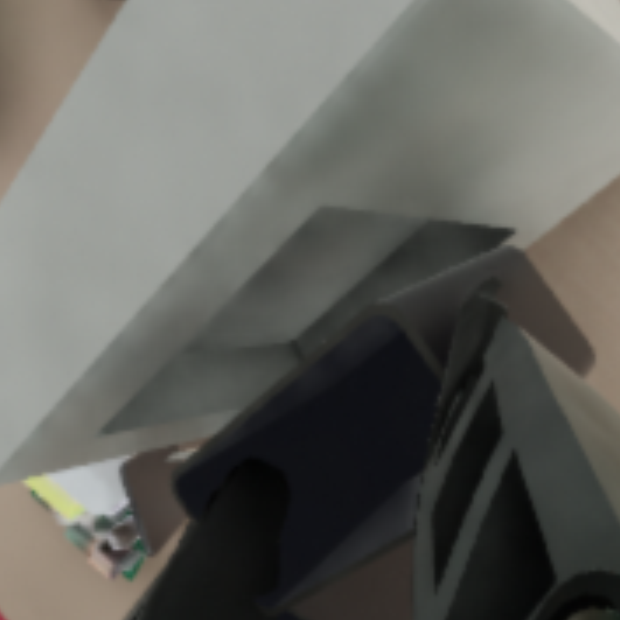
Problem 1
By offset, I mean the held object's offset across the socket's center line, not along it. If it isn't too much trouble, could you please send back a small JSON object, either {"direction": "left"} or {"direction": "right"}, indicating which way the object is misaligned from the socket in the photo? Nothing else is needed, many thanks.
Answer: {"direction": "right"}

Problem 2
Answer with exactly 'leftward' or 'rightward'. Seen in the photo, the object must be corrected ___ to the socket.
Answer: leftward

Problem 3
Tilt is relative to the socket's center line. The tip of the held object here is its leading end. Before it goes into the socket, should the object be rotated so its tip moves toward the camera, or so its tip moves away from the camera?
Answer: It should be rotated so its tip moves away from the camera.

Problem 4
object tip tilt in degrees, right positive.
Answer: -7

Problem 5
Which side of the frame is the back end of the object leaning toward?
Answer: Right

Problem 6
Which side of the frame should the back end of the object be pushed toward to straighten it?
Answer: Left
